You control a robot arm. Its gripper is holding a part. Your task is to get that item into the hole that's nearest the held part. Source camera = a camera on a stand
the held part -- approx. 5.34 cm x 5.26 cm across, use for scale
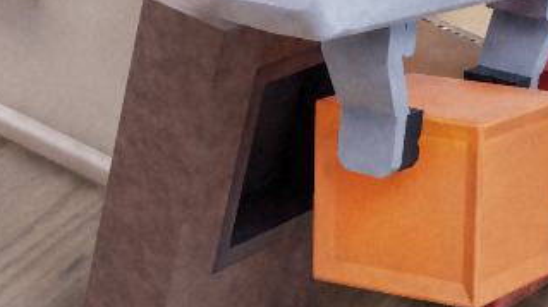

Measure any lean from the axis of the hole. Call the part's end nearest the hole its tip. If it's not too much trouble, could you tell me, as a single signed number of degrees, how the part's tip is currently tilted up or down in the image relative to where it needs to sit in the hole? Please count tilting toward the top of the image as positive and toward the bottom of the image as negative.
-14°
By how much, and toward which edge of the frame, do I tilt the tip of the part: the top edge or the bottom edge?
14° toward the top edge
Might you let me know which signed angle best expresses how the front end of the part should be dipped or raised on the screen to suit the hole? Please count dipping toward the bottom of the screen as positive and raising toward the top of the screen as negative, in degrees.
-14°
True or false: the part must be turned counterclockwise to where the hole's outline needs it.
True
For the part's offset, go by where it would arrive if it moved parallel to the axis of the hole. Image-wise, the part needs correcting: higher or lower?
Lower
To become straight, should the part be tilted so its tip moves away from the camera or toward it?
It should be tilted so its tip moves toward the camera.
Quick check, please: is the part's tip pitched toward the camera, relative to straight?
No
